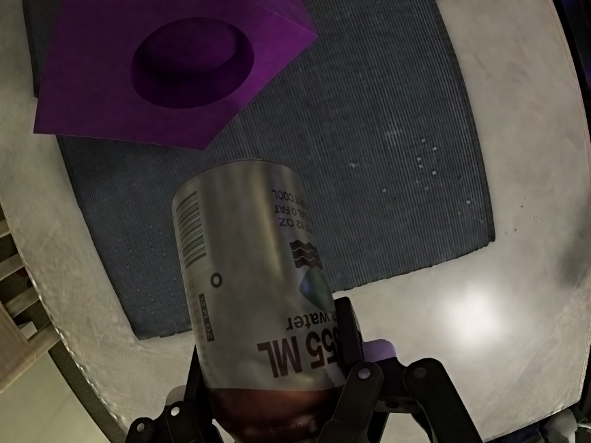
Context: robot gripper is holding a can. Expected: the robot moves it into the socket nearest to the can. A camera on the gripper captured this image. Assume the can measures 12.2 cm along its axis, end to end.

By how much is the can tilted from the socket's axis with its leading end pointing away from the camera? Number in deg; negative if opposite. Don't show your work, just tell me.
4

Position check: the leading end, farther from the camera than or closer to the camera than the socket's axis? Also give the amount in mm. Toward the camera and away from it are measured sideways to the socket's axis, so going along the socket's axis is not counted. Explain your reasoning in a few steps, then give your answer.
Leading end at (234, 187), socket at (191, 68)
Gap along the axis ≈ 72.1 mm
Pushed straight in, it lands at (214, 85)
Its miss has a component of 21.0 px farther from the camera
Scale that way ≈ 1.15 px/mm
Offset = 21.0 / 1.15 = 18.3 mm
=> Farther, 18.3 mm

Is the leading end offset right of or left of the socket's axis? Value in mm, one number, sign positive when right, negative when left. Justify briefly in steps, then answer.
Leading end at (234, 187), socket at (191, 68)
Gap along the axis ≈ 72.1 mm
Pushed straight in, it lands at (214, 85)
Its miss has a component of 19.7 px right
Scale that way ≈ 1.72 px/mm
Offset = 19.7 / 1.72 = 11.5 mm
=> 11.5

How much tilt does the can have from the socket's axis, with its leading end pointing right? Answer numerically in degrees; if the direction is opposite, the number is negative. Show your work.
Leading end at (234, 187)
50 mm back along its center line: (254, 280)
If it were straight, that would be at (256, 281)
The difference has a component of 1.3 px left
At about 2.14 px/mm, that's 1.3 / 2.14 = 0.6 mm
Its back end leans asin(0.6 / 50) = 1° that way, so its leading end points right
=> 1
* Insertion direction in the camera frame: [-0.26, -0.95, 0.18]
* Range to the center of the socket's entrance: 20.2 cm
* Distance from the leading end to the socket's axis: 21.6 mm
